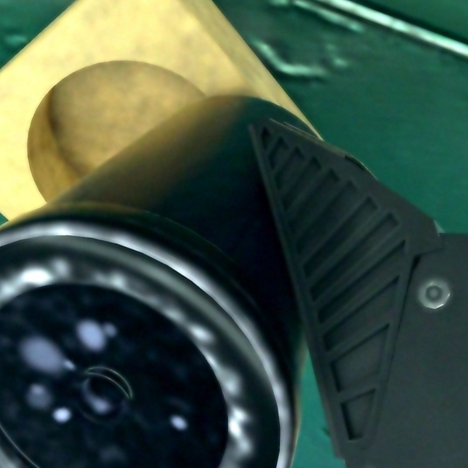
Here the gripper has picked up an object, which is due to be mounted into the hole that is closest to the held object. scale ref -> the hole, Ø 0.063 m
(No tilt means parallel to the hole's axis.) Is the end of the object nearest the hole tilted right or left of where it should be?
right
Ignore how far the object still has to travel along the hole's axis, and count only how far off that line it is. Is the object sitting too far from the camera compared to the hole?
Yes
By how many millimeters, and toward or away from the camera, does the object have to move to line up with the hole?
1.7 mm toward the camera.
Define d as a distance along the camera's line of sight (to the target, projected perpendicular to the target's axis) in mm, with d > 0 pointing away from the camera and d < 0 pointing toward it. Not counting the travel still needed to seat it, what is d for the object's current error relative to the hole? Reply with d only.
1.7
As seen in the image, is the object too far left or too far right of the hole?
Too far right
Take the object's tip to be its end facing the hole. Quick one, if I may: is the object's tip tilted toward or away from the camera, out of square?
Away
